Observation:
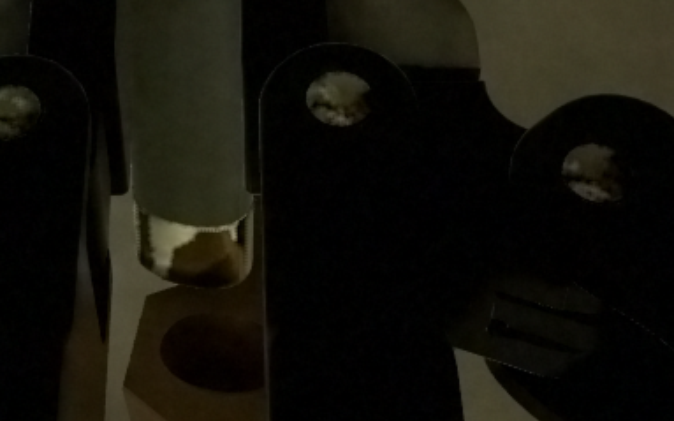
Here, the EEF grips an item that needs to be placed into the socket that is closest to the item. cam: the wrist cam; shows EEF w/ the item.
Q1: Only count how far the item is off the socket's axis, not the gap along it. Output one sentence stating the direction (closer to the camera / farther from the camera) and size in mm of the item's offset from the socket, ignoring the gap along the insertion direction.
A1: The item is 9 mm farther from the camera.

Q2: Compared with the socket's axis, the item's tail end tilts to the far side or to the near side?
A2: near side

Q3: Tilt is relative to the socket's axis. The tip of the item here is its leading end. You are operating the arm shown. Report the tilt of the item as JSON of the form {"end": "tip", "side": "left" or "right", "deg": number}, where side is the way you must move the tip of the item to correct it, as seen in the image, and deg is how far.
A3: {"end": "tip", "side": "right", "deg": 4}

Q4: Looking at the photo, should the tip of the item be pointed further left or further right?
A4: It should be pointed further right.

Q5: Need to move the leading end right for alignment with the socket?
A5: yes

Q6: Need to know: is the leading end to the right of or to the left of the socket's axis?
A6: left
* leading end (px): [193, 259]
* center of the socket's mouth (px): [221, 352]
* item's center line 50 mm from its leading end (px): [189, 29]
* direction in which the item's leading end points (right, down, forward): [0.03, 0.67, 0.74]

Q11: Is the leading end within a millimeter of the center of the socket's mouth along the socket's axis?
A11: no
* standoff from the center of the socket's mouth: 9 mm
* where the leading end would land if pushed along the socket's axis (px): [199, 295]
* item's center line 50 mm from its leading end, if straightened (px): [152, 18]
